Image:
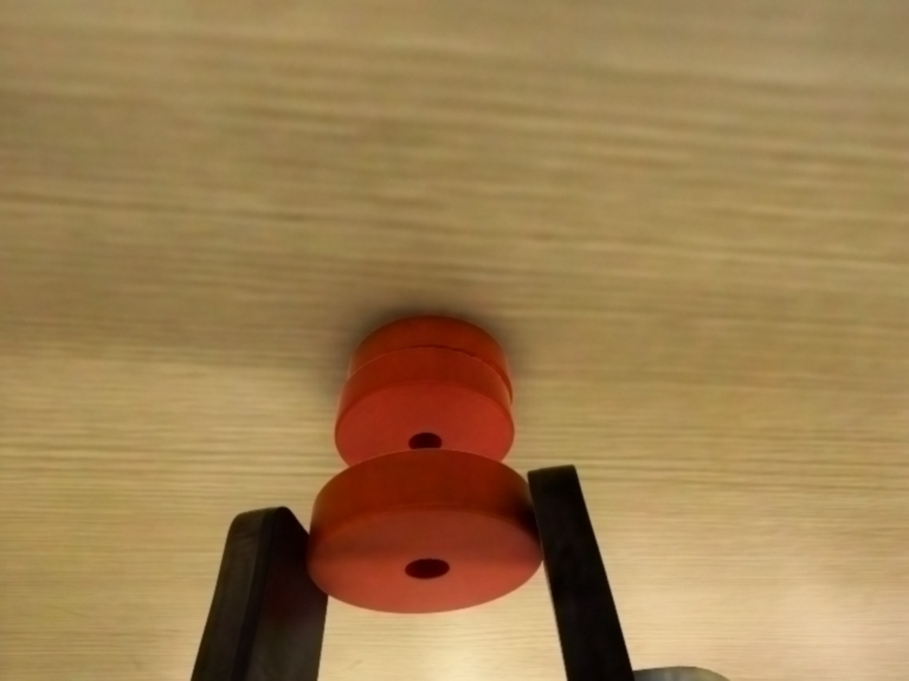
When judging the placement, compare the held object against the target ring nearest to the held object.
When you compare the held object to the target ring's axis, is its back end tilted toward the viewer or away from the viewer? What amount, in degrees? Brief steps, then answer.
If it were straight, the held object would be seen about 60° from end-on
It's seen about 60° from end-on
Its back end leans 60 - 60 = 0°
Answer: 0°
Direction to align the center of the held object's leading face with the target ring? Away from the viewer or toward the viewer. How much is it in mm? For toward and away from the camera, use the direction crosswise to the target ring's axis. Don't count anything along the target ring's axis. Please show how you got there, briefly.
Leading end at (425,511), target ring at (425,443)
Gap along the axis ≈ 20.6 mm
Pushed straight on, it lands at (423,414)
Its miss has a component of 29.2 px toward the viewer
Scale that way ≈ 3.14 px/mm
Offset = 29.2 / 3.14 = 9.3 mm
Answer: away, 9.3 mm
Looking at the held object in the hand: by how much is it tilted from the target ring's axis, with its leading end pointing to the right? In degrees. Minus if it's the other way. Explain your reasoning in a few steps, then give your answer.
Leading end at (425,511)
10 mm back along its center line: (426,570)
If it were straight, that would be at (426,570)
The difference has a component of 0.7 px to the right
At about 6.59 px/mm, that's 0.7 / 6.59 = 0.1 mm
Its back end leans asin(0.1 / 10) = 1° that way, so its leading end points to the left
Answer: -1
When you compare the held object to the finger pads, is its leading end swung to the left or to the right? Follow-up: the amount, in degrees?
0°
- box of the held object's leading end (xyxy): [312, 445, 534, 561]
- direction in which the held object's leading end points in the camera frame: [-0.06, -0.69, 0.72]
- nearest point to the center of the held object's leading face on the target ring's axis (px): (427,538)
